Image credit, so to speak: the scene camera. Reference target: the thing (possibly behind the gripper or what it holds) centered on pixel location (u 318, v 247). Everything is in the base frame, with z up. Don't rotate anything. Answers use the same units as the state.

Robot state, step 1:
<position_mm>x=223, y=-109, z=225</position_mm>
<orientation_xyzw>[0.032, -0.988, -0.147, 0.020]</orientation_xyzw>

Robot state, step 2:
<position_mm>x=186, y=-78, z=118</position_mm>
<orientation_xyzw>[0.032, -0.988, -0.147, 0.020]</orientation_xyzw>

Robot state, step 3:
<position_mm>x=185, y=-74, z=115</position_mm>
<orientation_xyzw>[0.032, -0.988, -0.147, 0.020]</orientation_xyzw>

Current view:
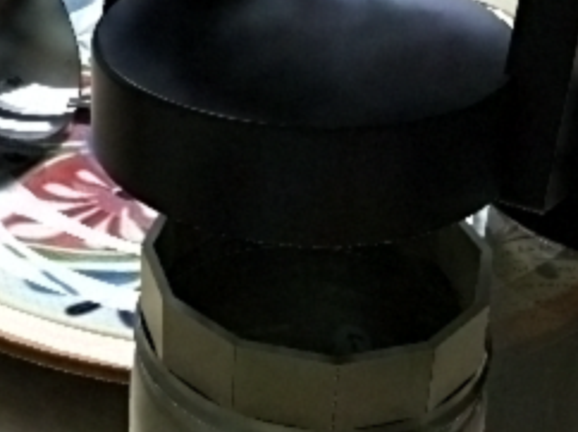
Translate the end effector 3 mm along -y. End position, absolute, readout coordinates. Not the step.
x=185, y=-77, z=115
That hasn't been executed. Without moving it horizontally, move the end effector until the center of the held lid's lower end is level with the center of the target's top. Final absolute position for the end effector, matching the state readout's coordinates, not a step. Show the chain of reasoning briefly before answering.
Now at x=185, y=-74, z=115
Move by x=0, y=0, z=-17
x: 185 + 0 = 185
y: -74 + 0 = -74
z: 115 - 17 = 98
=> x=185, y=-74, z=98
